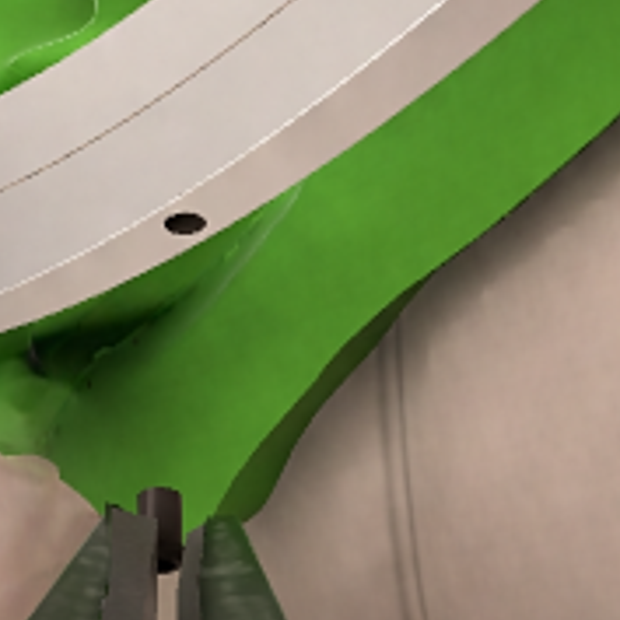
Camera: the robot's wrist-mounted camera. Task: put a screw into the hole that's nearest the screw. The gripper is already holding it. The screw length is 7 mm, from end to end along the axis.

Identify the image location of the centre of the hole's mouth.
(185, 223)

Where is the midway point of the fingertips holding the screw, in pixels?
(165, 504)

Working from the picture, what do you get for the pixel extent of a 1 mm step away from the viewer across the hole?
5.1

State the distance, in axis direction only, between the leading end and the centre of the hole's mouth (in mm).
33 mm

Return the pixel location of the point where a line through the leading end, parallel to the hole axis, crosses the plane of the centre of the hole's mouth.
(153, 201)

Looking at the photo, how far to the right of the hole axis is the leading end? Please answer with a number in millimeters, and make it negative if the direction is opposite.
-3

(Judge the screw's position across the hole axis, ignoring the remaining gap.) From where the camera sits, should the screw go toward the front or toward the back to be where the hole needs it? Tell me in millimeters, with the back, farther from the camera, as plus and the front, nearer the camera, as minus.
+5 mm

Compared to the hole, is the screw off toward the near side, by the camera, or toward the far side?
Toward the near side, 5 mm.
